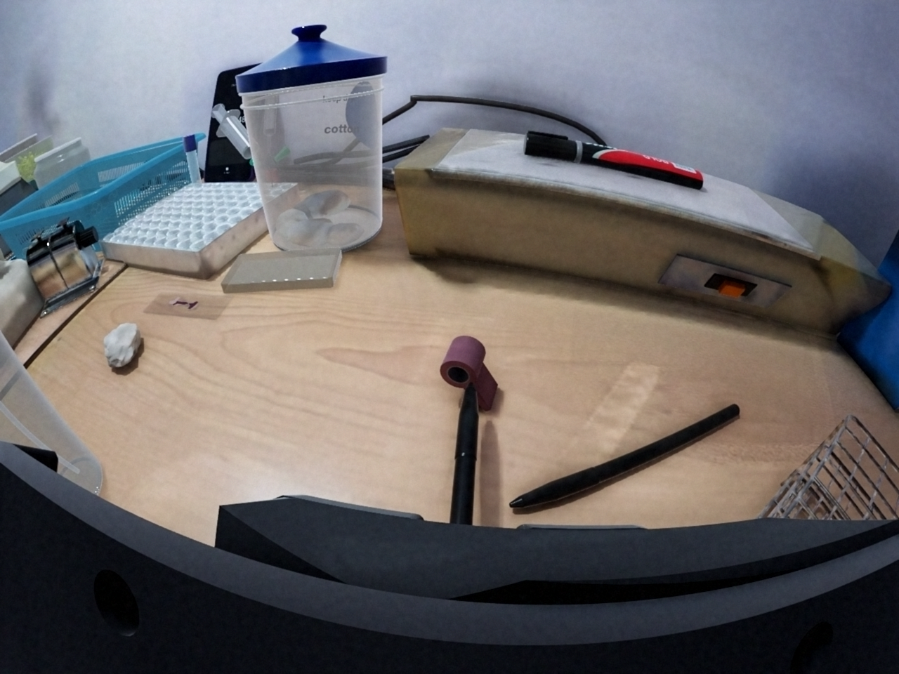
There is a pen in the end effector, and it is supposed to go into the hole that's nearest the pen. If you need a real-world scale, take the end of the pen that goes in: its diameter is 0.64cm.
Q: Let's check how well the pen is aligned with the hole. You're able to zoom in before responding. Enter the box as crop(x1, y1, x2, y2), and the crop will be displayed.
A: crop(420, 330, 520, 430)
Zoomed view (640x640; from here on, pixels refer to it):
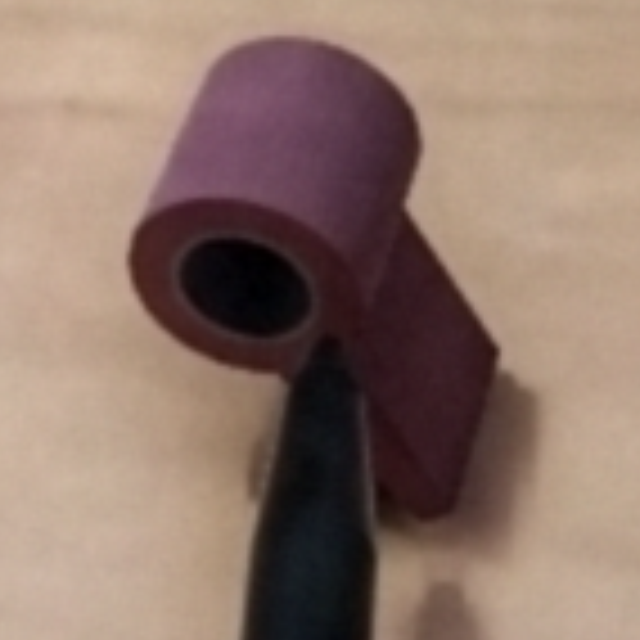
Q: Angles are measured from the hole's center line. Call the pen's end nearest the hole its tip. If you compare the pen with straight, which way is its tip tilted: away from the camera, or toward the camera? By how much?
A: Away from the camera, 6 degrees
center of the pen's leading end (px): [327, 342]
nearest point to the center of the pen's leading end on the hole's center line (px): [236, 309]
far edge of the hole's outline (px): [229, 331]
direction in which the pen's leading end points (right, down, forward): [0.08, -0.60, 0.79]
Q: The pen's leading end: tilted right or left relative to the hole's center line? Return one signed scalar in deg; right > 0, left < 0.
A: -11
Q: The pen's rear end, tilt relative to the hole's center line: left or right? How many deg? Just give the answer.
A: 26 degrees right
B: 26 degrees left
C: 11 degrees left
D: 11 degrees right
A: D
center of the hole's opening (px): [244, 288]
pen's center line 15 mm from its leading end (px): [318, 503]
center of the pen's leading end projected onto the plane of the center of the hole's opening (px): [335, 321]
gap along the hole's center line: 2.1 mm
